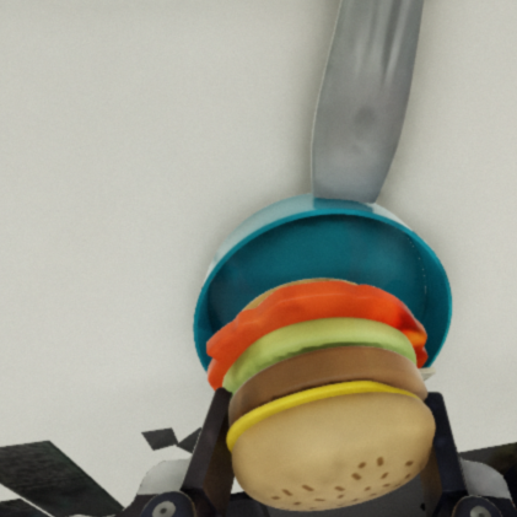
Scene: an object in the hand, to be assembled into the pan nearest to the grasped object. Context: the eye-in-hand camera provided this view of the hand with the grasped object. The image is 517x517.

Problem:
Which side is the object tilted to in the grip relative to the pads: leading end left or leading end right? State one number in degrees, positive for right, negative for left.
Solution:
-13
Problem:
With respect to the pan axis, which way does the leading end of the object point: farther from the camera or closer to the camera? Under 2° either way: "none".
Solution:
closer
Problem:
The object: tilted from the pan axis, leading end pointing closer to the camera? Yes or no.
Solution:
yes
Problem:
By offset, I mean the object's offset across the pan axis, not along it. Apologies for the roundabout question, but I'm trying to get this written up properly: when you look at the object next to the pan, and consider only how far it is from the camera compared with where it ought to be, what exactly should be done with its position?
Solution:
Move it farther from the camera
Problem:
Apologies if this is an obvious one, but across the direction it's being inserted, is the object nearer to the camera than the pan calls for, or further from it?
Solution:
nearer
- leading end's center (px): (311, 332)
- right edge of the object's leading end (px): (384, 317)
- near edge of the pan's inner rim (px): (304, 217)
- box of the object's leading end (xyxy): [232, 275, 384, 372]
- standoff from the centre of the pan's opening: 11 mm
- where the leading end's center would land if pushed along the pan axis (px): (307, 316)
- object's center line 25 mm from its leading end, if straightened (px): (320, 377)
